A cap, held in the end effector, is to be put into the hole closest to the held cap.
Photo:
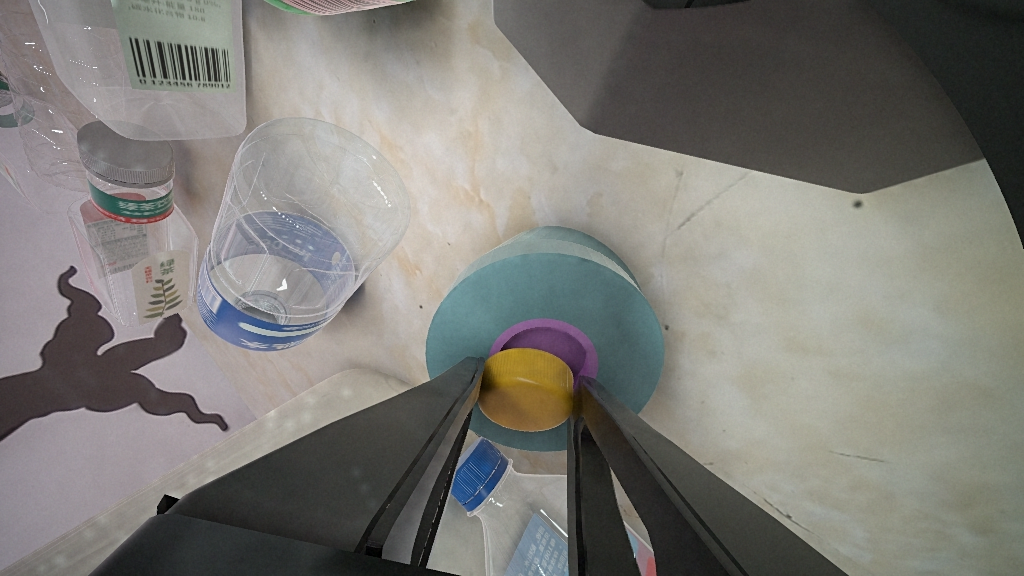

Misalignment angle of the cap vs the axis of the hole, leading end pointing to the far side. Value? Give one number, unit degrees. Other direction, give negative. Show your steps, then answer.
Leading end at (526, 377)
10 mm back along its center line: (524, 405)
If it were straight, that would be at (526, 399)
The difference has a component of 7.3 px to the far side
At about 2.62 px/mm, that's 7.3 / 2.62 = 2.8 mm
Its tail end leans asin(2.8 / 10) = 16° that way, so its leading end points to the near side
Answer: -16
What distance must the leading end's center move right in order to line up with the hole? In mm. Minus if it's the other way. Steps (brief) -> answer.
Leading end at (526, 377), hole at (542, 366)
Gap along the axis ≈ 5.2 mm
Pushed straight in, it lands at (526, 368)
Its miss has a component of 15.7 px left
Scale that way ≈ 2.97 px/mm
Offset = 15.7 / 2.97 = 5.3 mm
Answer: 5.3
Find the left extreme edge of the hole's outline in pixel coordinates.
(496, 366)
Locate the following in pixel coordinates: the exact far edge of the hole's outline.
(542, 402)
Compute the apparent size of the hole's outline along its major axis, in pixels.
92
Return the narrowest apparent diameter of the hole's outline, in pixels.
75
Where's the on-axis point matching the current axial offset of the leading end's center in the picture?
(543, 376)
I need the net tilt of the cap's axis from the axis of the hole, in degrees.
17
